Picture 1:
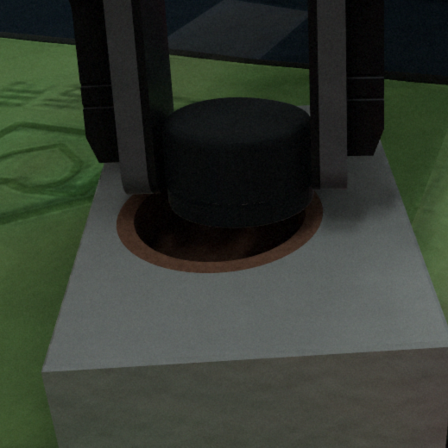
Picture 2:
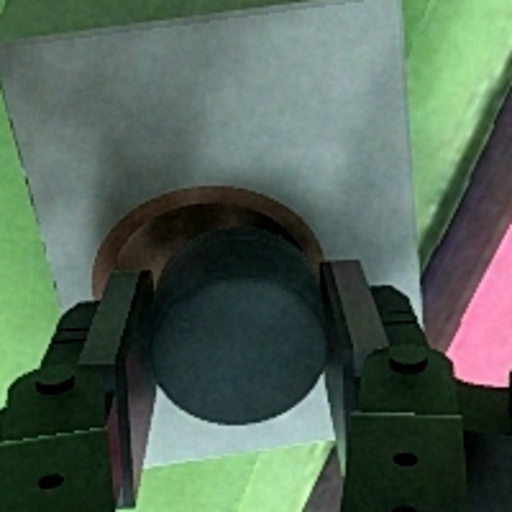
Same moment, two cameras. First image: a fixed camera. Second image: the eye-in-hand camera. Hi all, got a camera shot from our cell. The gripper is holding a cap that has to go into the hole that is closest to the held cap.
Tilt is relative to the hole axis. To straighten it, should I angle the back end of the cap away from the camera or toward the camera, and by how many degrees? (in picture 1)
Toward the camera, 6.7 degrees

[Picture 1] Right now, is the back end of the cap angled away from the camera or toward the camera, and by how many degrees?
Away from the camera, 6.7 degrees

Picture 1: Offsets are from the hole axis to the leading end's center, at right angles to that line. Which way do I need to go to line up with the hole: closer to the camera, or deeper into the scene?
Deeper into the scene.

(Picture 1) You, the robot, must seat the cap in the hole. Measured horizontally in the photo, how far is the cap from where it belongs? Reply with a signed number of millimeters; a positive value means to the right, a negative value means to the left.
+4.6 mm

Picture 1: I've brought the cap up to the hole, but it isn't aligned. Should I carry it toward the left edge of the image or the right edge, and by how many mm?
The left edge, 4.6 mm
